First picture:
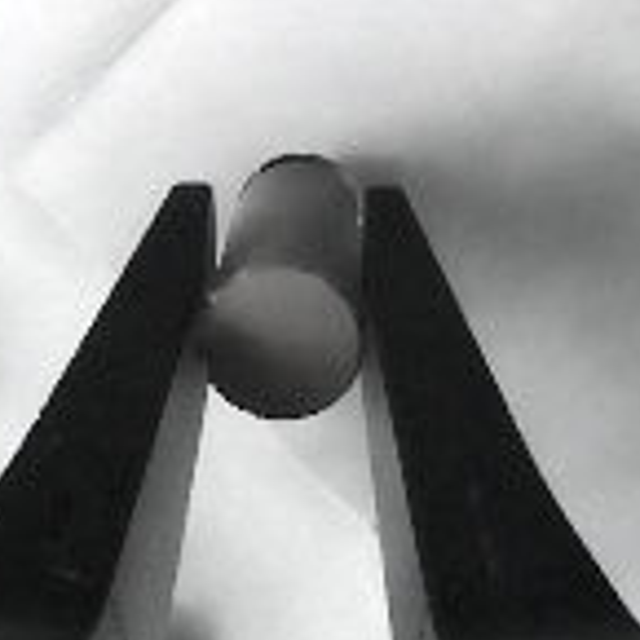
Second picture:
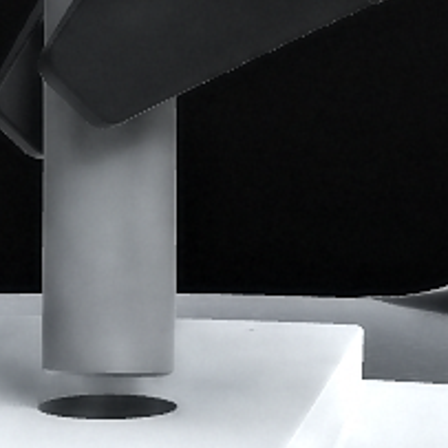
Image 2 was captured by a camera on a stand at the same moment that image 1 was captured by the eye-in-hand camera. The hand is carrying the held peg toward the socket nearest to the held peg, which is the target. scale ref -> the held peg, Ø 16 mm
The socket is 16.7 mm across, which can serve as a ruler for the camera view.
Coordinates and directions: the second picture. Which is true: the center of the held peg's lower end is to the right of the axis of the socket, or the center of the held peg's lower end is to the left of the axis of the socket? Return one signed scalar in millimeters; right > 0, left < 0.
0.1

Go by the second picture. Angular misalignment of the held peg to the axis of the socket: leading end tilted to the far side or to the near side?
near side

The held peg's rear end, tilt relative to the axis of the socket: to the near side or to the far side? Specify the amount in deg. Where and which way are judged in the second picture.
far side, 5 deg

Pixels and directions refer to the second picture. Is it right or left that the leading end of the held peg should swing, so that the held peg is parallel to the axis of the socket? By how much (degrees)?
right, 1 deg

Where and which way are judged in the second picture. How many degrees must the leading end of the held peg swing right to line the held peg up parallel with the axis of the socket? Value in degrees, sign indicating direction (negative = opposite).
1
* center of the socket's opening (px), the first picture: [302, 216]
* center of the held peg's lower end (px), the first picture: [297, 222]
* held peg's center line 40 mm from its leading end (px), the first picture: [284, 315]
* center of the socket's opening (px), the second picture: [107, 405]
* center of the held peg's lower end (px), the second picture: [108, 373]
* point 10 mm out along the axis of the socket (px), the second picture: [106, 323]
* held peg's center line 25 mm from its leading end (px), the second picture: [109, 167]
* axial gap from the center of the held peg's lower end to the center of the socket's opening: 3.9 mm
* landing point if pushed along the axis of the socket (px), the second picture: [108, 405]
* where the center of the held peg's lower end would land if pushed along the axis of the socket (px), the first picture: [300, 217]
